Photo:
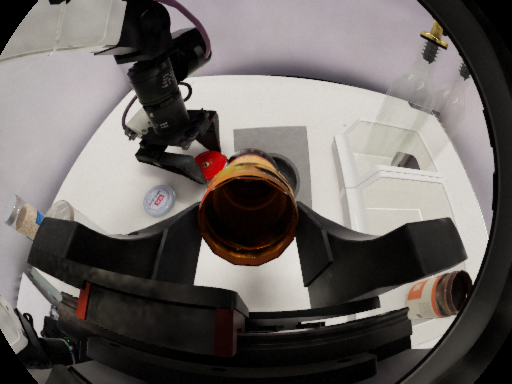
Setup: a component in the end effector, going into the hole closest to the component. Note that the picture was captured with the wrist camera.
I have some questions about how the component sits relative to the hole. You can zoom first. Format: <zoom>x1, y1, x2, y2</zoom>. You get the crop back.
<zoom>120, 60, 340, 280</zoom>
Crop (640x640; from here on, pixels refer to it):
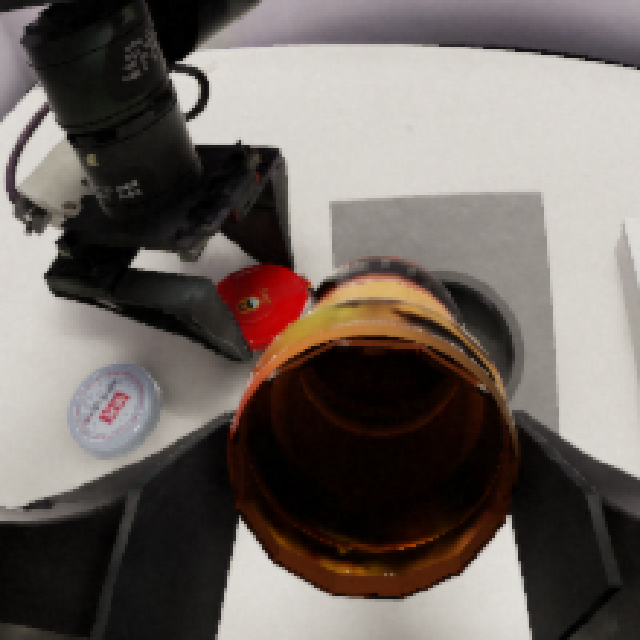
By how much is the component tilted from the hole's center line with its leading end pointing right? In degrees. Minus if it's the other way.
0
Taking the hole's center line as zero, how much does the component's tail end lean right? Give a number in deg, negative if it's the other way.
0
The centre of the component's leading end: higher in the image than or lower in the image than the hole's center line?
Higher
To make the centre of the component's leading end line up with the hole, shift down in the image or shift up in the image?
Down
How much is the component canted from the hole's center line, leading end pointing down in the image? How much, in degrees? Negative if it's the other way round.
-15
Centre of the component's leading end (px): (381, 331)
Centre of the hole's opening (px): (440, 354)
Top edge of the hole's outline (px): (440, 280)
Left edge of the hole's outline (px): (365, 354)
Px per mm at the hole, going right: 2.1
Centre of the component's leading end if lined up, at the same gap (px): (444, 354)
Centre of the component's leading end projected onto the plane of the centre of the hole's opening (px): (382, 333)
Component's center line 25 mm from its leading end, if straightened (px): (380, 329)
